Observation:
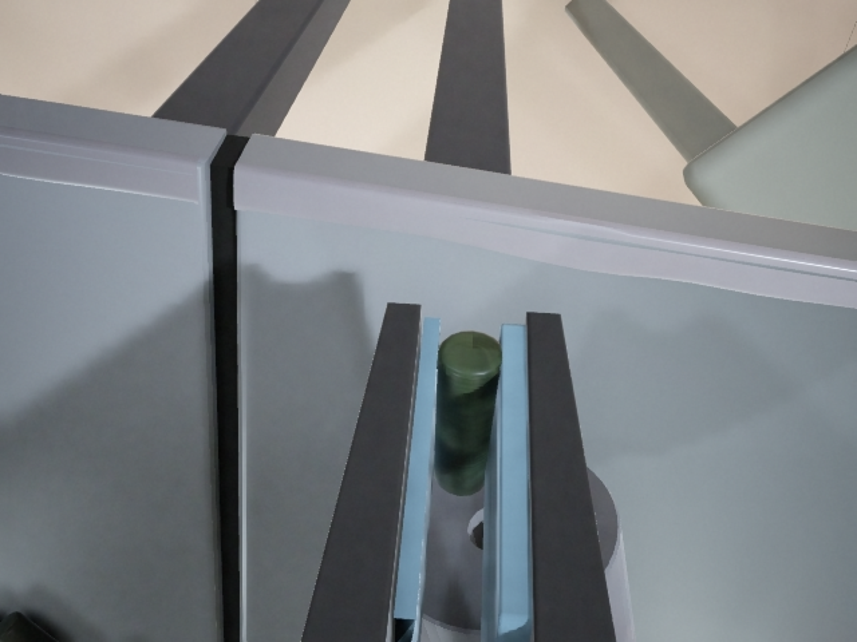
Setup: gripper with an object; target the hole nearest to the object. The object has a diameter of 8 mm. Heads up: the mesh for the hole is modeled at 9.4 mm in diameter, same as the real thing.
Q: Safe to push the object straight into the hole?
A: No. Swing the object's rear end 9° left and 22° away from the camera, pivoting on its leading end. Shift the object 4 mm right and 3 mm towards the camera. Then push it straight in.

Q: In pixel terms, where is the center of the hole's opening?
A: [498, 526]

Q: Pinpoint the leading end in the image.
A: [460, 475]

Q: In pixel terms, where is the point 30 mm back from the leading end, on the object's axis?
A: [471, 367]

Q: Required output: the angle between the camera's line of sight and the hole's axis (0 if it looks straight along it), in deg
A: 42°

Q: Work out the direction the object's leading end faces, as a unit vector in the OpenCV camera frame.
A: [-0.01, 0.59, 0.81]

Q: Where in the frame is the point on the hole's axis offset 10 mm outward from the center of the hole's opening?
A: [486, 480]

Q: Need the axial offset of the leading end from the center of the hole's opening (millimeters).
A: 9 mm

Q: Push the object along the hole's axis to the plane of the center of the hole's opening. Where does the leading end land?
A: [471, 516]
